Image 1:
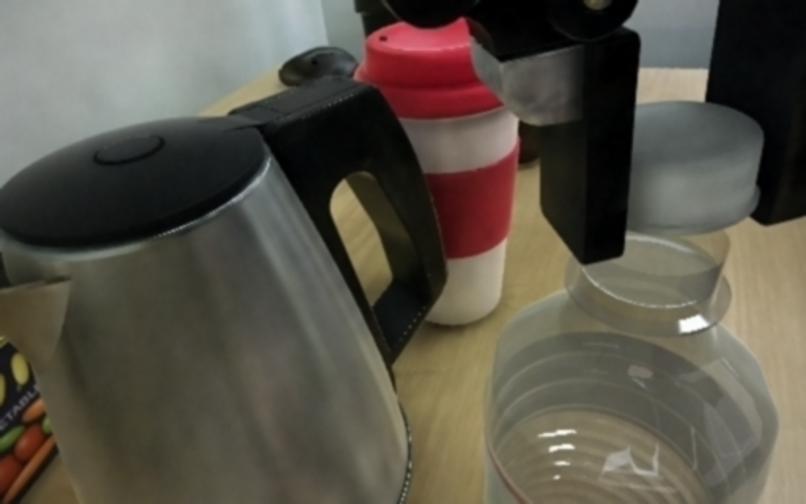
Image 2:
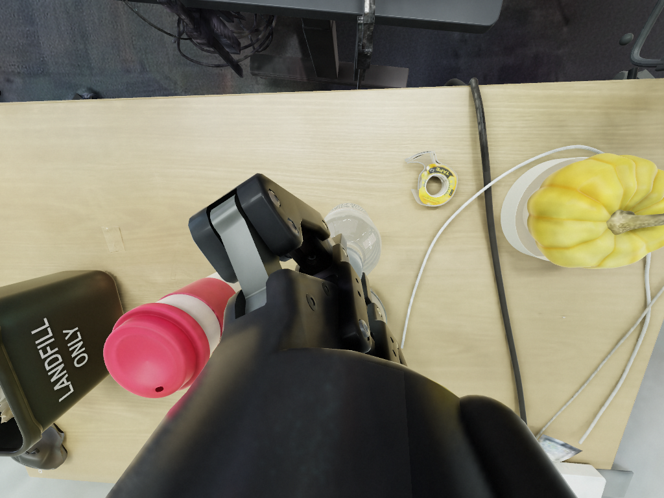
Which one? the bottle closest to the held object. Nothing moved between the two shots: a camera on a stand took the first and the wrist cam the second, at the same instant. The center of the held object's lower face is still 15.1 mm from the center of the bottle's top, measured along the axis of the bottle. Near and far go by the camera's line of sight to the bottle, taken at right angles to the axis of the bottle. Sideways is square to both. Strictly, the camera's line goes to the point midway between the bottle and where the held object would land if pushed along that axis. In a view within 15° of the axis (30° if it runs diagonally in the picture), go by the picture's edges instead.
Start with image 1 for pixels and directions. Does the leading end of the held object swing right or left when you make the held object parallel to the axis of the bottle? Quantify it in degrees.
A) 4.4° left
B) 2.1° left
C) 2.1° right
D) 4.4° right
A

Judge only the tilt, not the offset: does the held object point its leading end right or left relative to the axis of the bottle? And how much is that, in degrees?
Right, 4.4°
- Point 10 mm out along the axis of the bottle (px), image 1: (657, 221)
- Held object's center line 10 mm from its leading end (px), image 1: (669, 140)
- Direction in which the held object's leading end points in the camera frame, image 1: [0.17, 0.81, 0.56]
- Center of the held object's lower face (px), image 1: (662, 191)
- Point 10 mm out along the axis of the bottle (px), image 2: (345, 264)
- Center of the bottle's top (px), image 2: (345, 260)

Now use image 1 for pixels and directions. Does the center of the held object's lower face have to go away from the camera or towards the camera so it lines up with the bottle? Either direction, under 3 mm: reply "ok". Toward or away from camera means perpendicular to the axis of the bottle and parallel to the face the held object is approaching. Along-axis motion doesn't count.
ok

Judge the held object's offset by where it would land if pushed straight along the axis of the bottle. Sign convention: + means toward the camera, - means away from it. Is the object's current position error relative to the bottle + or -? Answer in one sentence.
The error is -.
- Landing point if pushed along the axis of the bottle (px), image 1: (648, 258)
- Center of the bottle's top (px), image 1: (647, 264)
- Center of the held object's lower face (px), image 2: (341, 266)
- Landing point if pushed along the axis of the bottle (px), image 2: (342, 260)
